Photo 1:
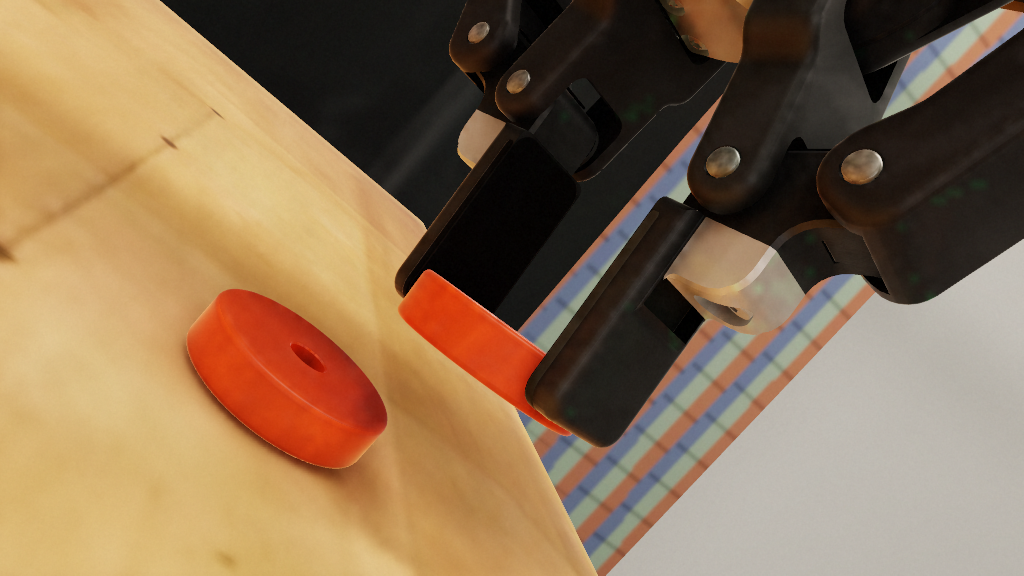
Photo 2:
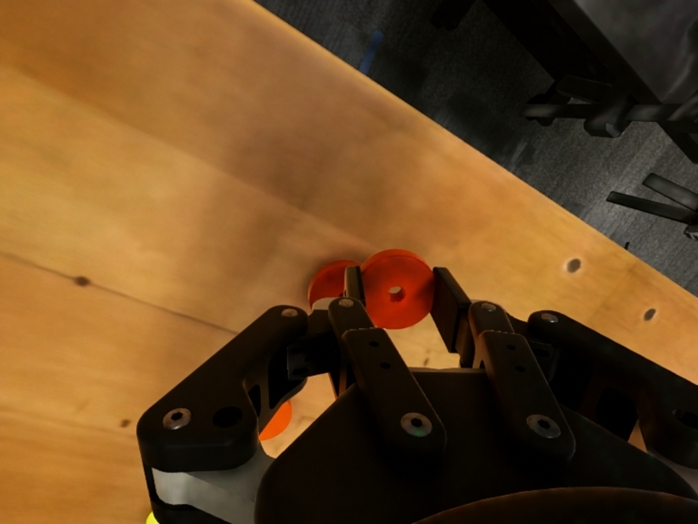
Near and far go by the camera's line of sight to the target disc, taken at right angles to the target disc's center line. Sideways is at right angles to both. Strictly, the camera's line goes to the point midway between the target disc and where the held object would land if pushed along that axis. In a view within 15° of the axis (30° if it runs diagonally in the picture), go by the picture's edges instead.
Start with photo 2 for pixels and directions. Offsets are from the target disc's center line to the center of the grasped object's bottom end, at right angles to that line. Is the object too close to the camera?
Yes.

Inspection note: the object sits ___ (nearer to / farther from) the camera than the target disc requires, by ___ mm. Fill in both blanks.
Nearer to, 5 mm

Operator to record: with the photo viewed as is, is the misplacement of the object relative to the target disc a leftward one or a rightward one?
Rightward

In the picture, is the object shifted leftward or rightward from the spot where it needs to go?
It's shifted rightward.

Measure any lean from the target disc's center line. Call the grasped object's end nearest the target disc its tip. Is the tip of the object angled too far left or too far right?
Too far right

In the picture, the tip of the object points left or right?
right

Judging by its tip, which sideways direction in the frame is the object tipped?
Right

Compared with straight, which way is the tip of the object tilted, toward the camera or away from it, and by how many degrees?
Away from the camera, 5°

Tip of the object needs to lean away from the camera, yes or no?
No
